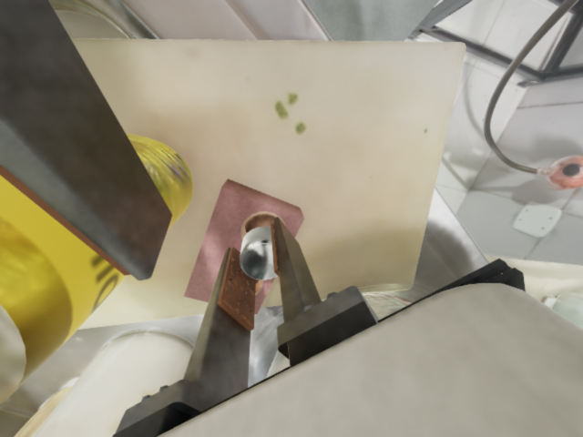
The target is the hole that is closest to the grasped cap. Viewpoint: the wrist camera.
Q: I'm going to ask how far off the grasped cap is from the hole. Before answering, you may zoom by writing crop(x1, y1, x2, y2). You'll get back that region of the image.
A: crop(230, 190, 330, 290)
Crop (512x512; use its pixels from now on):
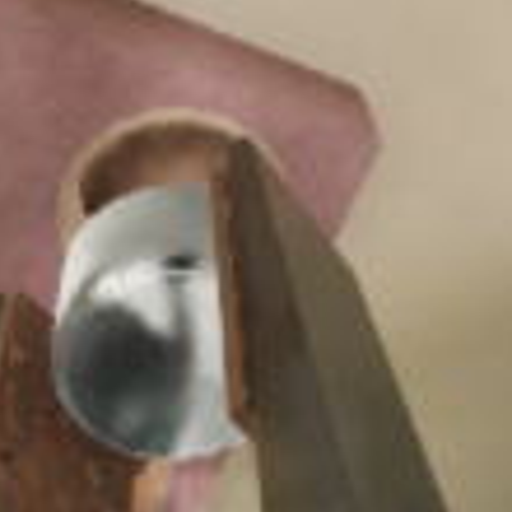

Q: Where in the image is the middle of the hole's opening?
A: (177, 217)

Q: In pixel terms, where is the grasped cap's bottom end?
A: (175, 282)

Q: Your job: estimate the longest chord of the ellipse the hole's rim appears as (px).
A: 209 px

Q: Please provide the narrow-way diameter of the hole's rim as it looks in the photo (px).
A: 186 px

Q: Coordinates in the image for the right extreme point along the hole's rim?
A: (280, 217)

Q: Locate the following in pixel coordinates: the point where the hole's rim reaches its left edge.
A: (71, 217)

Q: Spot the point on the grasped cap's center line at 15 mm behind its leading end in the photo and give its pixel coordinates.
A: (176, 347)

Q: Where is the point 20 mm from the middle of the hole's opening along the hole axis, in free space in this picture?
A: (176, 283)

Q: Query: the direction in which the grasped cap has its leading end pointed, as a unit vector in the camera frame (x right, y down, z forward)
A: [-0.12, -0.43, 0.89]

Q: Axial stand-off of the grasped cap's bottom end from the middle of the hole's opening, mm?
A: 16 mm

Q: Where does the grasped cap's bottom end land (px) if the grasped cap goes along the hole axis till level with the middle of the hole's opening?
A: (175, 231)

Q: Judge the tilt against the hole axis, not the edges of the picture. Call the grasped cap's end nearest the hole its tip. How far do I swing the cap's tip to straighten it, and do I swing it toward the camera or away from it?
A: 4°, away from the camera

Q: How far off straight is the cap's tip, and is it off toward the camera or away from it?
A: 4°, toward the camera

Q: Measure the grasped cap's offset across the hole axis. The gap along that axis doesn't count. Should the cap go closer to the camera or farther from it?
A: Closer

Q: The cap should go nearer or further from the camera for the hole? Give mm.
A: Nearer, 2 mm.

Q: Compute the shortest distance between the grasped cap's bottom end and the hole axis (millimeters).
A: 2 mm
